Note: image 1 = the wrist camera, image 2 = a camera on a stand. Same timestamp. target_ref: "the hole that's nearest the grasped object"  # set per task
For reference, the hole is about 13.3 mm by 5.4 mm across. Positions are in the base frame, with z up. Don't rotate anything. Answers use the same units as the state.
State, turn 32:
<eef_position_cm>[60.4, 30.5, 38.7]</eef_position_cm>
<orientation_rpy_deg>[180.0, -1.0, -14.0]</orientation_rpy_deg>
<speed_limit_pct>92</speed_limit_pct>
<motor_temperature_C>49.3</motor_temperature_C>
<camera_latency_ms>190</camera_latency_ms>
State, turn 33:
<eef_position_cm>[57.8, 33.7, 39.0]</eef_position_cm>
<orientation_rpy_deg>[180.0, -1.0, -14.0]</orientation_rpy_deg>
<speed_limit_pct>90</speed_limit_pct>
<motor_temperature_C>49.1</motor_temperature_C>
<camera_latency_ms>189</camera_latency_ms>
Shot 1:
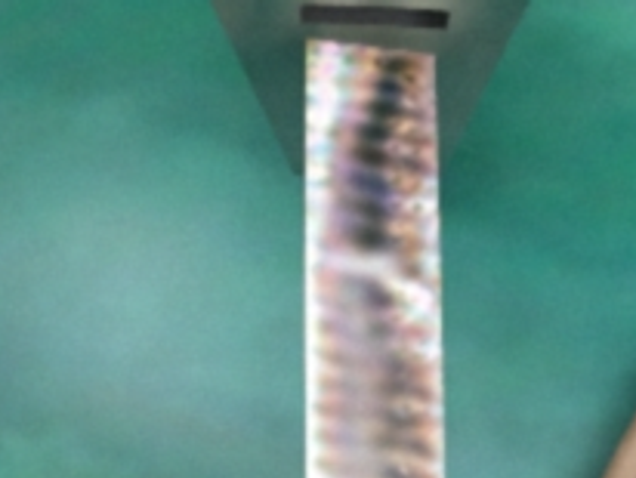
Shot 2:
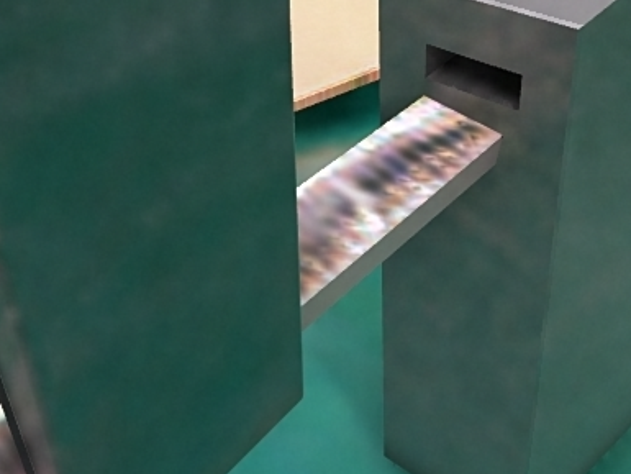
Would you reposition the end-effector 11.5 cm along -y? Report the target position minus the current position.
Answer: [0.0, -11.5, 0.0]
